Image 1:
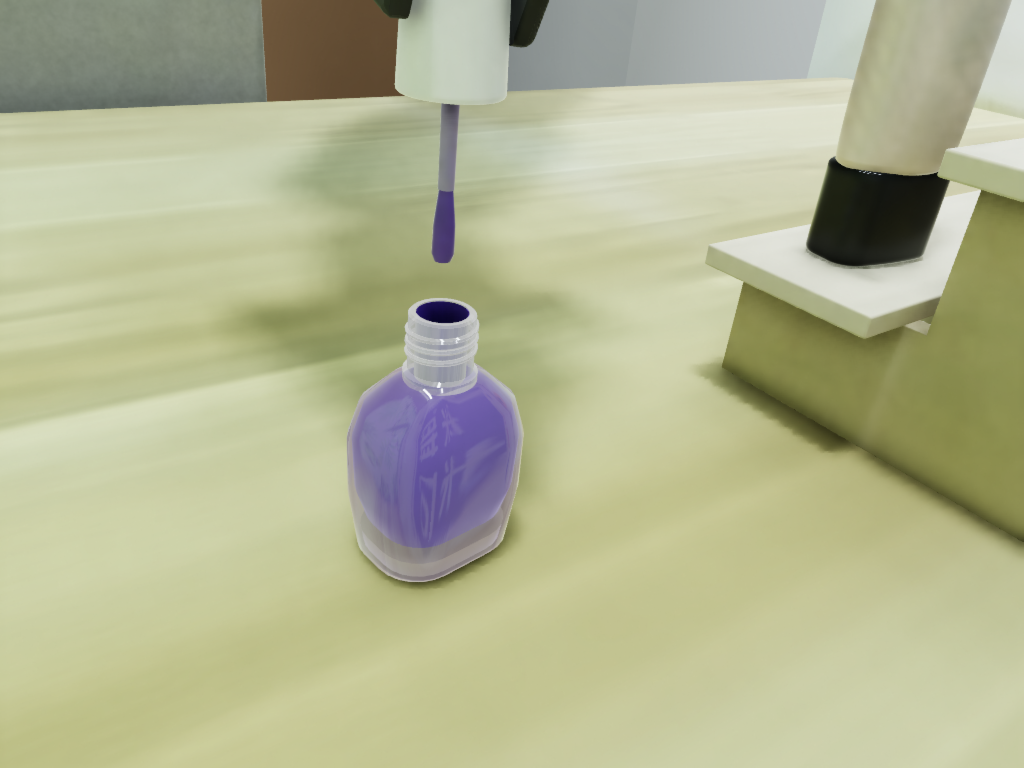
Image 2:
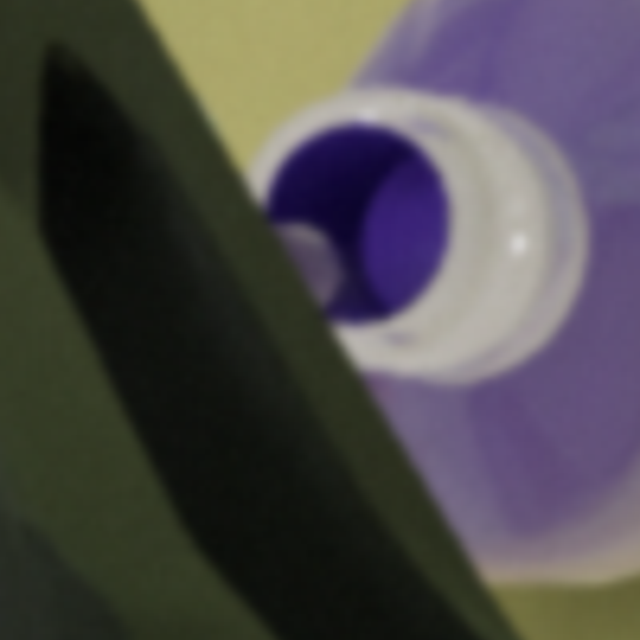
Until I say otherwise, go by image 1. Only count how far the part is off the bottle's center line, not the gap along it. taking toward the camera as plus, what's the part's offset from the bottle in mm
-2.9 mm
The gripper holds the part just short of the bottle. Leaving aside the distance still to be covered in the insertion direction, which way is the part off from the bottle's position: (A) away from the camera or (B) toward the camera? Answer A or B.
A
